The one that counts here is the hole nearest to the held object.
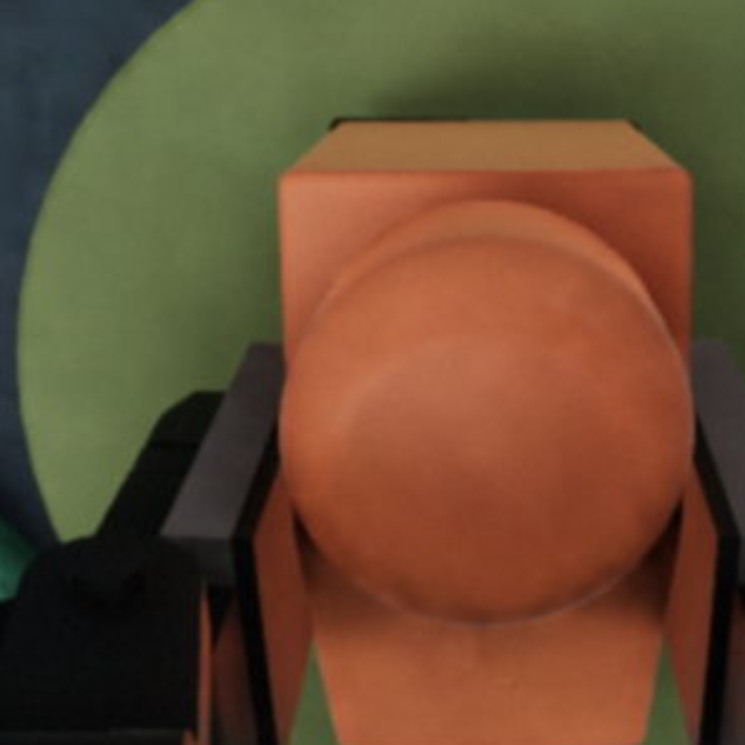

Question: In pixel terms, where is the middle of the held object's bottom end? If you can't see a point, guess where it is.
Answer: (489, 413)

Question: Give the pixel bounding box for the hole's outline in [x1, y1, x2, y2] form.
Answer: [328, 117, 640, 670]

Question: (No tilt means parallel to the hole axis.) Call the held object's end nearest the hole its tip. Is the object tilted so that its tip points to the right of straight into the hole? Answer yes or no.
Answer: no

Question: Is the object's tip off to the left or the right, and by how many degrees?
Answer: The left, 3°

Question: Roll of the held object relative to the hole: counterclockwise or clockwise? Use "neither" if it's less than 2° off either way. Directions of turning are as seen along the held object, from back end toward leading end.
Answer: neither

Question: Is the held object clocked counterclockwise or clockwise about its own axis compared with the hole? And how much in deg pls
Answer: counterclockwise, 1°

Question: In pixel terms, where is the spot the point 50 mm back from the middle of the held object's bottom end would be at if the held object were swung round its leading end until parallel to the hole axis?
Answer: (440, 629)

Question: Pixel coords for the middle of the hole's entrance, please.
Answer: (482, 413)

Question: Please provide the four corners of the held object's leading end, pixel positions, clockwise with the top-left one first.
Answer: (336, 121), (636, 118), (627, 662), (358, 663)

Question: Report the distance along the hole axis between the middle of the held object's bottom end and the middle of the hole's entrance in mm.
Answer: 4.1 mm

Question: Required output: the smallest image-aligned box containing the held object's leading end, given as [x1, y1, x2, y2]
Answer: [336, 118, 636, 663]

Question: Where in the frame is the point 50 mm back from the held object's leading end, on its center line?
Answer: (481, 641)

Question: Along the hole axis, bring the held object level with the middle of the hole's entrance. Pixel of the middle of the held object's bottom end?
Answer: (492, 401)

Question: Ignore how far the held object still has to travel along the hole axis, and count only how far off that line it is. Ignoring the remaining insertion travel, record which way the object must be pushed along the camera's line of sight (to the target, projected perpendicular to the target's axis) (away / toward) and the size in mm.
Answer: Away, 1.6 mm

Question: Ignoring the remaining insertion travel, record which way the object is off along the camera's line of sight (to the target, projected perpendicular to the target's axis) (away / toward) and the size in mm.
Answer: Toward, 1.6 mm

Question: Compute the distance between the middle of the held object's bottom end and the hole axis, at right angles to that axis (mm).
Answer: 1.7 mm
